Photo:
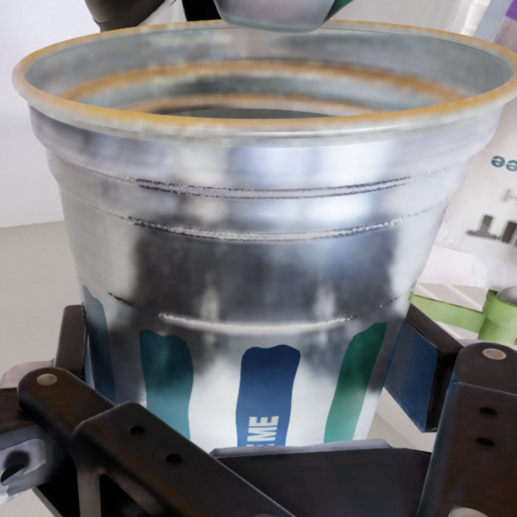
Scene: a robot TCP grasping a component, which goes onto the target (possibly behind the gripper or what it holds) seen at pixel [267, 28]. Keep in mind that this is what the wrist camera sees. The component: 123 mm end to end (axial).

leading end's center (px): x=252, y=51
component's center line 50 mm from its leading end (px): x=236, y=268
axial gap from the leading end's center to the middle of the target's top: 6 mm
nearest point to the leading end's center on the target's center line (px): x=261, y=59
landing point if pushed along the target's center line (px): x=257, y=21

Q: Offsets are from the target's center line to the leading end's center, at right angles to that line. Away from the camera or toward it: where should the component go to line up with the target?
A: Toward it

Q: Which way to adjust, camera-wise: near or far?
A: Near.

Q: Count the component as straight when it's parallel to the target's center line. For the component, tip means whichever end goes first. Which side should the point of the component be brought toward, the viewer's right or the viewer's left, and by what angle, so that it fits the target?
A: The viewer's right, 6.5°

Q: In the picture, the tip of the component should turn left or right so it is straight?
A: right
